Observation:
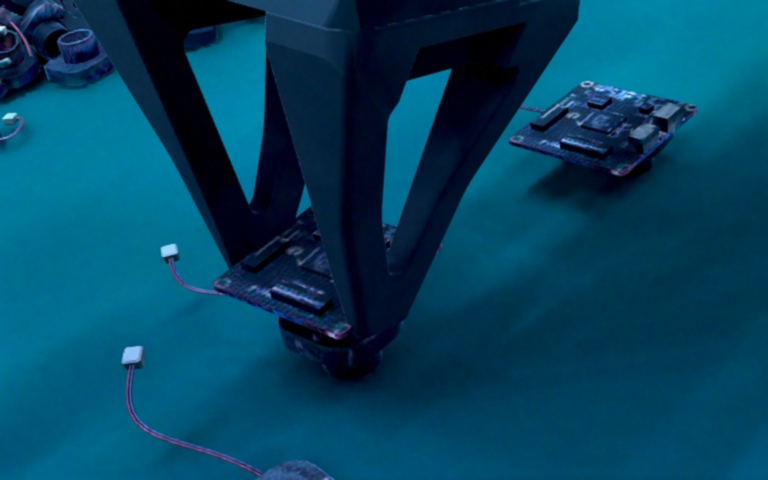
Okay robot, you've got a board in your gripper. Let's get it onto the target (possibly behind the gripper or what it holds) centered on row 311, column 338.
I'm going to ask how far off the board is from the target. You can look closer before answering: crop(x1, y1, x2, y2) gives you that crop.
crop(190, 120, 490, 420)
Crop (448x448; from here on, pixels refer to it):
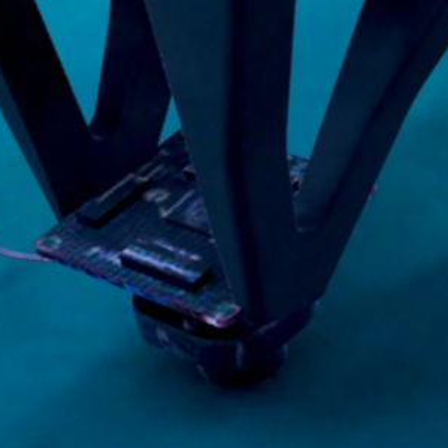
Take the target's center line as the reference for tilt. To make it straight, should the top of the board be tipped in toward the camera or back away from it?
It should be tipped 2 degrees back away from the camera.
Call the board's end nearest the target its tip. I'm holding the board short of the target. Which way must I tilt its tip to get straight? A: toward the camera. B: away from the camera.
A
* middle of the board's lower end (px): (207,223)
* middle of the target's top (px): (221,285)
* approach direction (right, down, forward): [0.16, 0.83, 0.54]
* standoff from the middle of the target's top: 12 mm
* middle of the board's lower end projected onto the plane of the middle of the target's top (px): (221,287)
